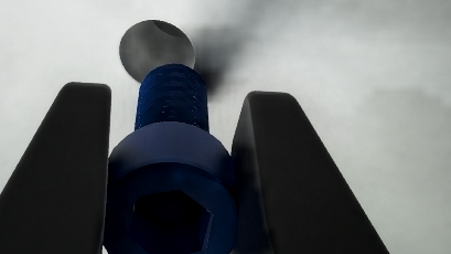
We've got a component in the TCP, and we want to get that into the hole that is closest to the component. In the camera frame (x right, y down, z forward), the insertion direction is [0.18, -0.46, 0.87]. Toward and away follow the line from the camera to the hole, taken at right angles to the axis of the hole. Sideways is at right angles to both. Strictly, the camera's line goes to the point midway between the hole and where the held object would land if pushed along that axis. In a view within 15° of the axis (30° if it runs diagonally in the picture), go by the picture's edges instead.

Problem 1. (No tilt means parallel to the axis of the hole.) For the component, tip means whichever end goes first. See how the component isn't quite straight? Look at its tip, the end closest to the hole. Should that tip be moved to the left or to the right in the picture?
Right
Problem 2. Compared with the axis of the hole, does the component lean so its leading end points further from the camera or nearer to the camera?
Further
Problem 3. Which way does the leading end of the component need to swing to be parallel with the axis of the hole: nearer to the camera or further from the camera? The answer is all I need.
Nearer
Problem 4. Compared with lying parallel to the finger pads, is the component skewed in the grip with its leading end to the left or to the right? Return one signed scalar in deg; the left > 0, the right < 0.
-4
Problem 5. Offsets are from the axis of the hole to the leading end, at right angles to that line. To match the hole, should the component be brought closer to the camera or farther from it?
Closer
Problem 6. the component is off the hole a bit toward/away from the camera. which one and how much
away, 3 mm
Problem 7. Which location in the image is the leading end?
[173, 93]
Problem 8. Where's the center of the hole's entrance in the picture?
[156, 55]
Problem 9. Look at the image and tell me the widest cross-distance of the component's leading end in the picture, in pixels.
69 px
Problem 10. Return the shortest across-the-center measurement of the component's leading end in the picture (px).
62 px
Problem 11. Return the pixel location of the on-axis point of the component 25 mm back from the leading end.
[169, 205]
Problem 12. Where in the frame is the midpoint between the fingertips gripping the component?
[159, 118]
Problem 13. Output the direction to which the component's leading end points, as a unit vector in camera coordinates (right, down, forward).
[-0.02, -0.36, 0.93]
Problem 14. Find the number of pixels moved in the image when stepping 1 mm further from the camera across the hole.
7.3
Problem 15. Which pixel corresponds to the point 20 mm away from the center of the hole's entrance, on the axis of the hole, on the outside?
[111, 150]
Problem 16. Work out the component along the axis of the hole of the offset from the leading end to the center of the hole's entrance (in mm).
1 mm
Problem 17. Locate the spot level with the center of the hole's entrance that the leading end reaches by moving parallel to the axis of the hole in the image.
[175, 88]
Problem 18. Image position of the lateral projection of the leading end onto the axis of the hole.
[154, 60]
